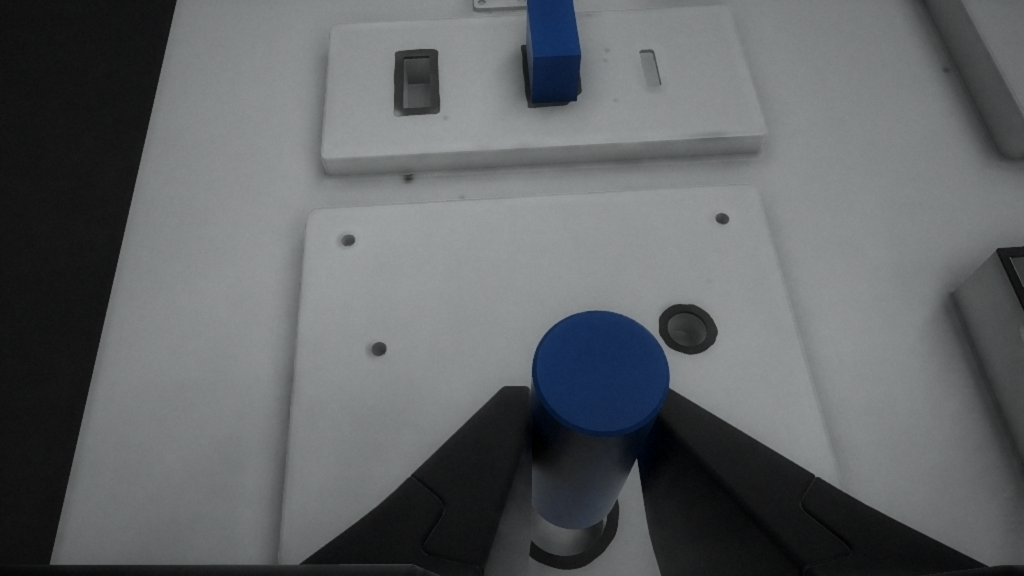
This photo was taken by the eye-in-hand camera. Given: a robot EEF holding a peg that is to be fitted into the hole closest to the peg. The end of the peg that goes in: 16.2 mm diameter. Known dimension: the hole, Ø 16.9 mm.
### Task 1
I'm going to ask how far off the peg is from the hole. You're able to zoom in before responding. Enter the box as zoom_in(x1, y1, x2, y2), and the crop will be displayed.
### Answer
zoom_in(430, 230, 770, 570)
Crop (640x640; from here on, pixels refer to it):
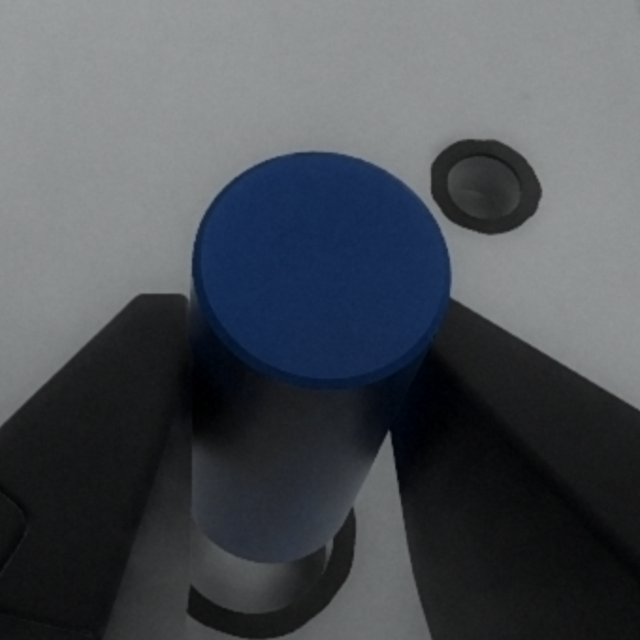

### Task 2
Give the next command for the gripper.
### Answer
It's lined up and straight, so push it straight in.

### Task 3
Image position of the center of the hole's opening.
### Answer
(251, 528)

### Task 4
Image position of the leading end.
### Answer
(267, 475)

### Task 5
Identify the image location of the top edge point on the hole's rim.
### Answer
(248, 446)

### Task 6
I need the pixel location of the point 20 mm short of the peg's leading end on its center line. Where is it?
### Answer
(283, 408)

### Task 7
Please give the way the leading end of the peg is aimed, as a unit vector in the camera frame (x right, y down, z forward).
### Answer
[0.00, 0.49, 0.87]

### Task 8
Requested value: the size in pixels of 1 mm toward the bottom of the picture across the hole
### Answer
9.7

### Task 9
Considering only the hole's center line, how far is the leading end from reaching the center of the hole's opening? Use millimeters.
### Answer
Unclear when looking along the axis: roughly 15 to 31 mm. A look from the side would settle it.

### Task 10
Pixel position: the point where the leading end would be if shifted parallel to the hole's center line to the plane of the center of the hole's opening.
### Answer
(255, 525)

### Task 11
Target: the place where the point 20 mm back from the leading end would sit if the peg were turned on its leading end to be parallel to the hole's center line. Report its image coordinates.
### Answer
(283, 407)
